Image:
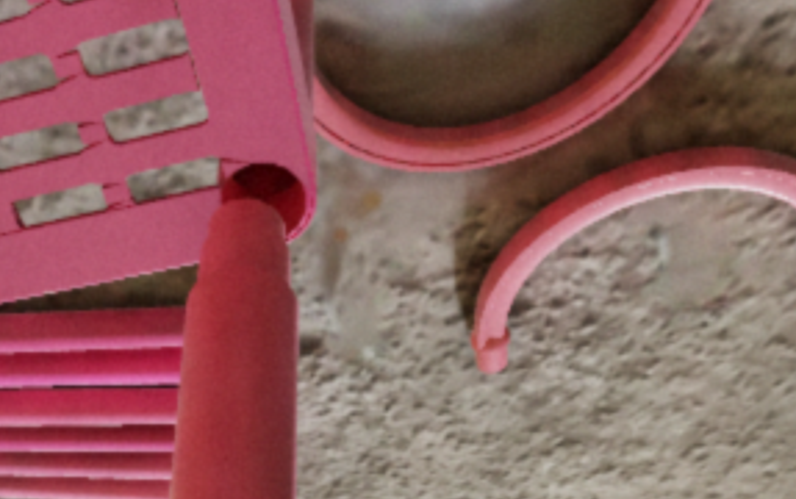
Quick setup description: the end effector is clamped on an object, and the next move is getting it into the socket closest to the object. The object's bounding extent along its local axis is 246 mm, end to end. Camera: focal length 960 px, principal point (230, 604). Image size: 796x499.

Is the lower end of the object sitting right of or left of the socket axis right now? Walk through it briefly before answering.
Leading end at (246, 230), socket at (263, 203)
Gap along the axis ≈ 20.1 mm
Pushed straight in, it lands at (250, 183)
Its miss has a component of 14.8 px left
Scale that way ≈ 4.06 px/mm
Offset = 14.8 / 4.06 = 3.6 mm
Answer: left
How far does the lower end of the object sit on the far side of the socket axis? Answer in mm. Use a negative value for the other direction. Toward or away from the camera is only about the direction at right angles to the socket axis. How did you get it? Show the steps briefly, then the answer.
Leading end at (246, 230), socket at (263, 203)
Gap along the axis ≈ 20.1 mm
Pushed straight in, it lands at (250, 183)
Its miss has a component of 18.5 px closer to the camera
Scale that way ≈ 3.8 px/mm
Offset = 18.5 / 3.8 = 4.9 mm
Answer: -4.9
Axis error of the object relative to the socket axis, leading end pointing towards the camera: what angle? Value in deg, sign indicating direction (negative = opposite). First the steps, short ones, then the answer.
If it were straight, the object would be seen about 32° from end-on
It's seen about 41° from end-on
Its tail end leans 41 - 32 = 9° farther from the camera, so its leading end points closer to the camera
Answer: 9
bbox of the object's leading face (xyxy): [207, 198, 285, 261]
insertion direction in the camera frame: [0.05, -0.80, 0.59]
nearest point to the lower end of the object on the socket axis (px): (260, 250)
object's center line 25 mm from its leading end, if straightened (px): (241, 297)
